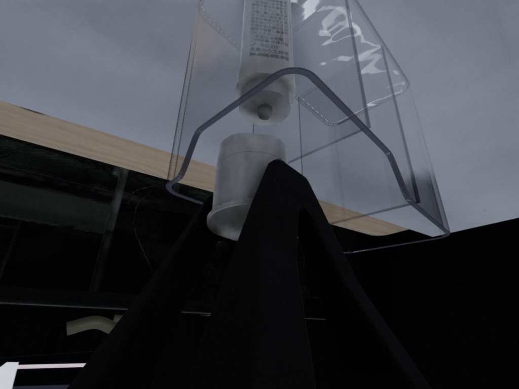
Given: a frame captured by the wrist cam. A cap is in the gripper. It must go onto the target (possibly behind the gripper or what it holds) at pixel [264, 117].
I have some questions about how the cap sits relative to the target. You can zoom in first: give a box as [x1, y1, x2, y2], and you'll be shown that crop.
[170, 100, 320, 250]
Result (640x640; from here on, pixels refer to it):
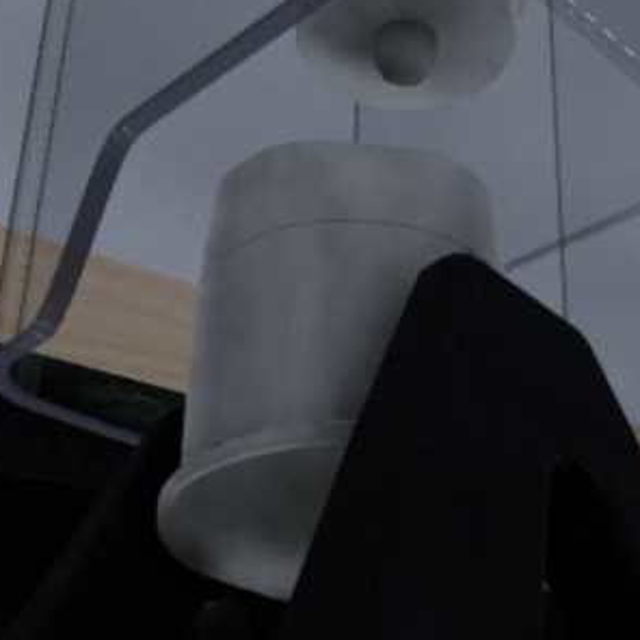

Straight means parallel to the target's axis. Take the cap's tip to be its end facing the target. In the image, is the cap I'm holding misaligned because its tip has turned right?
No

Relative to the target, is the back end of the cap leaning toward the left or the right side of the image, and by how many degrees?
Toward the right side, 2 degrees

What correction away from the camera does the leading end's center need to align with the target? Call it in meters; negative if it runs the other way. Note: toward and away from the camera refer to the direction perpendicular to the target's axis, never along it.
-0.0004

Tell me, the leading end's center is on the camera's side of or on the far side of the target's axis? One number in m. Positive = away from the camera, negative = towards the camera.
0.0004

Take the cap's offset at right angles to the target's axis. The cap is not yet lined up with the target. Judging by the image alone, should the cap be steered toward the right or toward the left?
Toward the right

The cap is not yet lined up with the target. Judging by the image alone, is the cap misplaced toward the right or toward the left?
Toward the left

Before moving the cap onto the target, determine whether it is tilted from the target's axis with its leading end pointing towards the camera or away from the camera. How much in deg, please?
6° away

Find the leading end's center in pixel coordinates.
(350, 237)

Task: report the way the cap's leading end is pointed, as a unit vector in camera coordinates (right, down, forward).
[-0.02, -0.86, 0.51]

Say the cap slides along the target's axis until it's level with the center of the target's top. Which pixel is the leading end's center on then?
(356, 78)
